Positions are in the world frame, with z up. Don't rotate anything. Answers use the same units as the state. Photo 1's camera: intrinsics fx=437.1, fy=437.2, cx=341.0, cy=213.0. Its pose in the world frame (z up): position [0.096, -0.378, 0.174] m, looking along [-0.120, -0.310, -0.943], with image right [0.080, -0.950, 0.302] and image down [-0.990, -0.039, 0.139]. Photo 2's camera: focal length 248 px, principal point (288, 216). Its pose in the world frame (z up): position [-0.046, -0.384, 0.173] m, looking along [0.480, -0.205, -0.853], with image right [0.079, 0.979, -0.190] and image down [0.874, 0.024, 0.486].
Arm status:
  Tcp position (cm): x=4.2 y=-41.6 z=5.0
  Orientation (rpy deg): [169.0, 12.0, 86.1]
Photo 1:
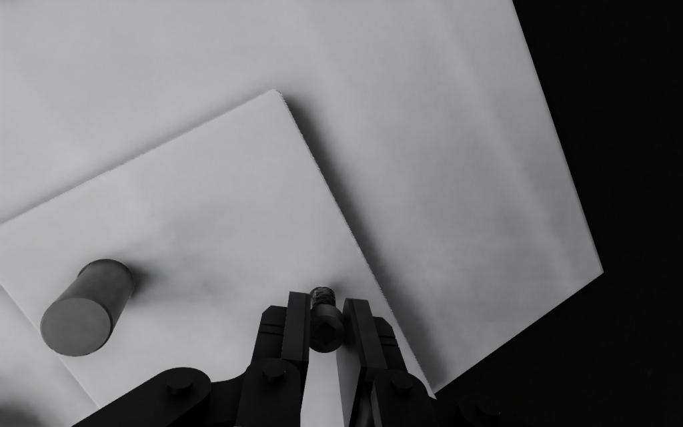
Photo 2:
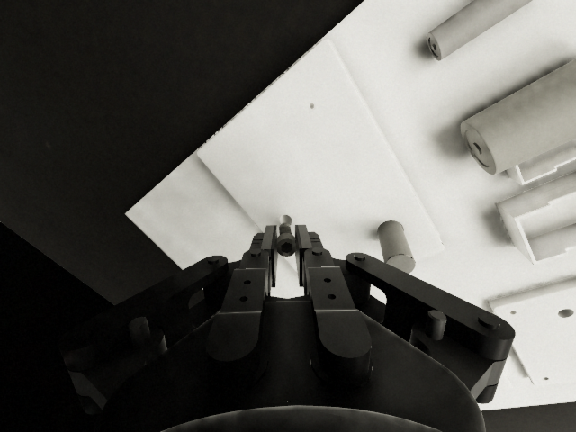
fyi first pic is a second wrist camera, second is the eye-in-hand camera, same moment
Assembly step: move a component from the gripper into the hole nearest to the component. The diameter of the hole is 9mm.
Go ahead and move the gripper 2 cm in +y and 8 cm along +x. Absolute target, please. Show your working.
Now at x=4.2 y=-41.6 z=5.0
Move by x=8.0 y=2.0 z=0.0
x: 4.2 + 8.0 = 12.2
y: -41.6 + 2.0 = -39.6
z: 5.0 + 0.0 = 5.0
So: x=12.2 y=-39.6 z=5.0
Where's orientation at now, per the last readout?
[169.0, 12.0, 86.1]
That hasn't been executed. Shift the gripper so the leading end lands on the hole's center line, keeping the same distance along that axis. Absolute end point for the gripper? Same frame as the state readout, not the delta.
x=3.9 y=-41.6 z=5.0
